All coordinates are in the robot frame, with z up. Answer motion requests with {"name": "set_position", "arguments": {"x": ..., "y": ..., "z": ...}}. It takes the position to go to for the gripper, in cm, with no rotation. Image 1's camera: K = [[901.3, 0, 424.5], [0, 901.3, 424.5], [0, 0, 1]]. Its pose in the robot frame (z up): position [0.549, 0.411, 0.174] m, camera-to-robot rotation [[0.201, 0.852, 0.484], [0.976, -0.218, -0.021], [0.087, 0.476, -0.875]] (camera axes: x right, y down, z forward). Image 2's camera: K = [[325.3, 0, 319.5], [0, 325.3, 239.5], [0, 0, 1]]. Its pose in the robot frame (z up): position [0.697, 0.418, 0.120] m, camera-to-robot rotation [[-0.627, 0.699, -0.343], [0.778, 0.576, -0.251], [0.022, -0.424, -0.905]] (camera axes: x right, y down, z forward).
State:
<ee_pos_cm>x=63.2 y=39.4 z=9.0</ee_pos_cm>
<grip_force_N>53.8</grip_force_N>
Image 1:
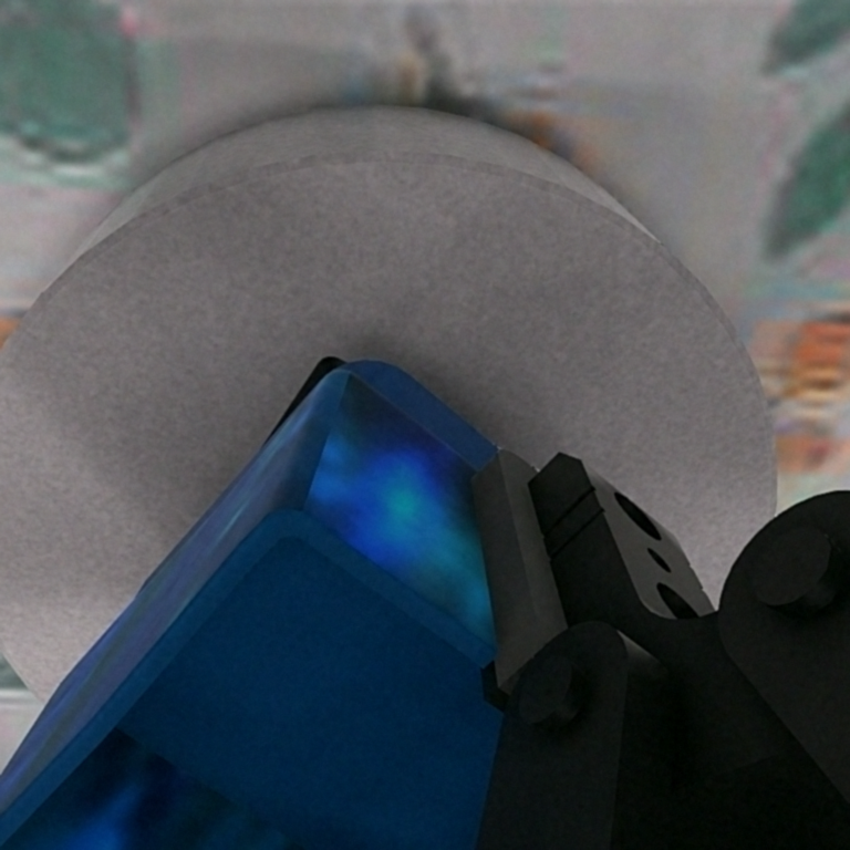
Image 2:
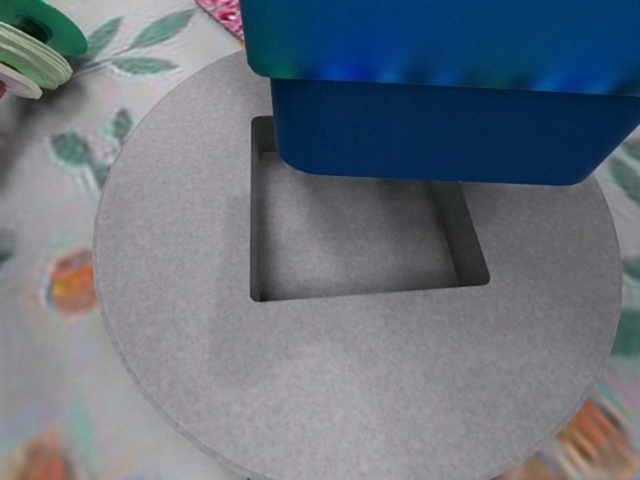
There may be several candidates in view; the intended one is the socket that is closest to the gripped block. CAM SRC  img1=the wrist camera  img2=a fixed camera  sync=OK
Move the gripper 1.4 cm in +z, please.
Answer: {"name": "set_position", "arguments": {"x": 63.2, "y": 39.4, "z": 10.4}}
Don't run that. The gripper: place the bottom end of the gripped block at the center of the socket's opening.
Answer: {"name": "set_position", "arguments": {"x": 64.5, "y": 39.2, "z": 6.2}}
